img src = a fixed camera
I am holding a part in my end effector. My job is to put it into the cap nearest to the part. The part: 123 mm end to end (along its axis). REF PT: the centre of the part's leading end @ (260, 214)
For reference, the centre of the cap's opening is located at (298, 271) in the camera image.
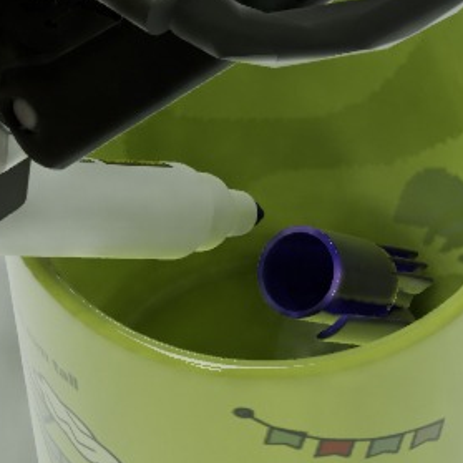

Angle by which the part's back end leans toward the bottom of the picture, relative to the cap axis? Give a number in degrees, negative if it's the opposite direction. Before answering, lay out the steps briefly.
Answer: Leading end at (260, 214)
50 mm back along its center line: (99, 208)
If it were straight, that would be at (111, 181)
The difference has a component of 28.4 px toward the bottom of the picture
At about 6.64 px/mm, that's 28.4 / 6.64 = 4.3 mm
Its back end leans asin(4.3 / 50) = 5° that way, so its leading end points toward the top of the picture
Final answer: 5

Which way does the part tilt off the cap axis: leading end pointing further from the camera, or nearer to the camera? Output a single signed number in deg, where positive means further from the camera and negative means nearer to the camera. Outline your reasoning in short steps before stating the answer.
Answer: If it were straight, the part would be seen about 27° from end-on
It's seen about 29° from end-on
Its back end leans 29 - 27 = 2° further from the camera, so its leading end points nearer to the camera
Final answer: -2
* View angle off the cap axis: 27 degrees
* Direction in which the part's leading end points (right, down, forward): [0.48, 0.03, 0.88]
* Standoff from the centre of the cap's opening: 18.0 mm
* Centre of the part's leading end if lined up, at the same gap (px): (249, 262)
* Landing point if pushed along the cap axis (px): (309, 224)
